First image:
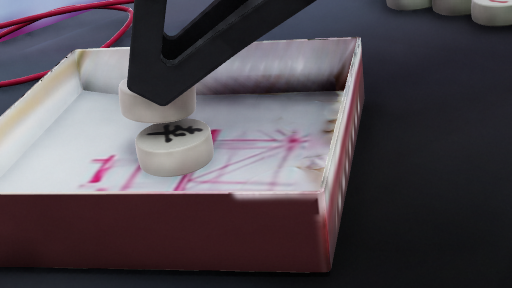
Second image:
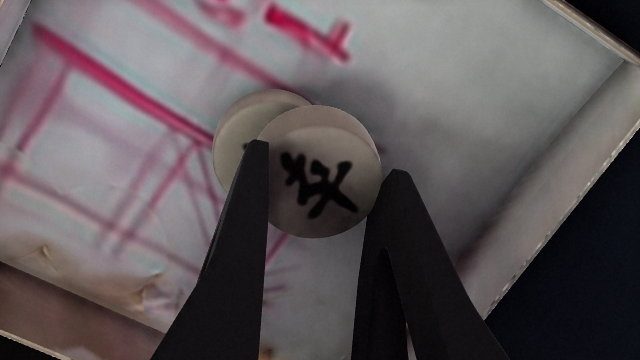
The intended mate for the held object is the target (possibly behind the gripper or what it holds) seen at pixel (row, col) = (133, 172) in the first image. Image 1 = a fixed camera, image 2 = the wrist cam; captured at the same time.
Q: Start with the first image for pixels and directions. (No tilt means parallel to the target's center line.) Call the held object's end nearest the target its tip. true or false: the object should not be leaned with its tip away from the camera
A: false

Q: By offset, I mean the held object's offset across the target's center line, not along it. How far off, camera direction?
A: 7.8 mm too far from the camera.

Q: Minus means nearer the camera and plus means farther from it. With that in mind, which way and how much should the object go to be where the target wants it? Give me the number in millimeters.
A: -7.8 mm

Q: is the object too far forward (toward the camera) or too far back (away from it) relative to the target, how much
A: too far back, 7.8 mm

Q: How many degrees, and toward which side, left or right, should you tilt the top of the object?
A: 7 degrees, left

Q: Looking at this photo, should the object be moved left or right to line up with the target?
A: It should be moved right.
